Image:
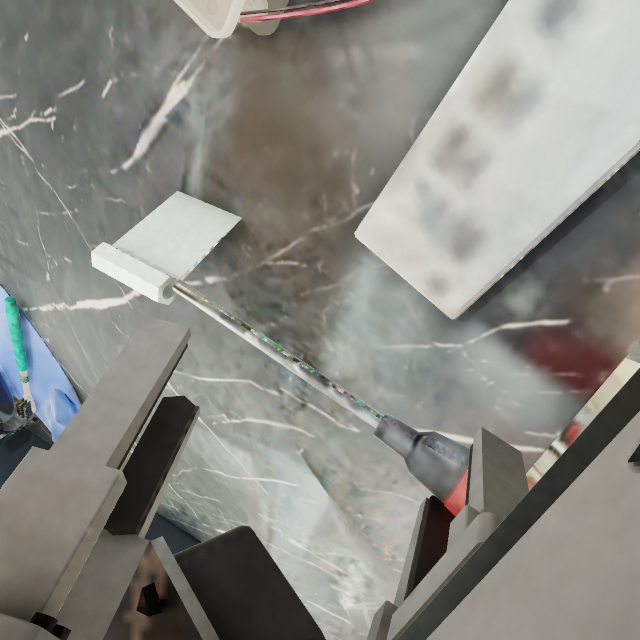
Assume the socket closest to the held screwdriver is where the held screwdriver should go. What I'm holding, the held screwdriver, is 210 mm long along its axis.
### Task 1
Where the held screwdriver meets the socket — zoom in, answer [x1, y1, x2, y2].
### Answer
[130, 230, 230, 330]
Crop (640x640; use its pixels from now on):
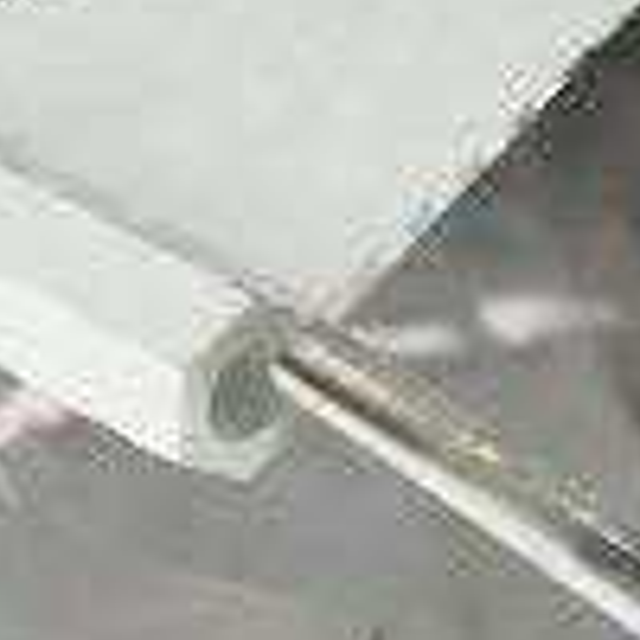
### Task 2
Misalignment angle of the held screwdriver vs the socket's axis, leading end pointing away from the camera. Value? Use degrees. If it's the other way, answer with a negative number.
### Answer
-3
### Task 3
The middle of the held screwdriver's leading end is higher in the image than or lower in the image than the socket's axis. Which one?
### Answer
Higher
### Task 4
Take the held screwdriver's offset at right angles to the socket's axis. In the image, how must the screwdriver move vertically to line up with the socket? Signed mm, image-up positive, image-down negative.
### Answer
-4 mm
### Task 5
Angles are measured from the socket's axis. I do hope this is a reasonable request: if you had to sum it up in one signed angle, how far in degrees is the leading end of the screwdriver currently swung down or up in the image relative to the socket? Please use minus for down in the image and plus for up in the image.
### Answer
+6°
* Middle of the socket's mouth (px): (250, 391)
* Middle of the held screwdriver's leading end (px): (298, 349)
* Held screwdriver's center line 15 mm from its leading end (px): (468, 468)
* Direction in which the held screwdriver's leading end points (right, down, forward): [-0.79, -0.51, 0.33]
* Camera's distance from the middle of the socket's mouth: 20.1 cm
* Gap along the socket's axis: 2 mm
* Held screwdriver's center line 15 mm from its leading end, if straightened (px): (475, 442)
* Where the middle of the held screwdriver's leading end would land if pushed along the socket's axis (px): (276, 337)
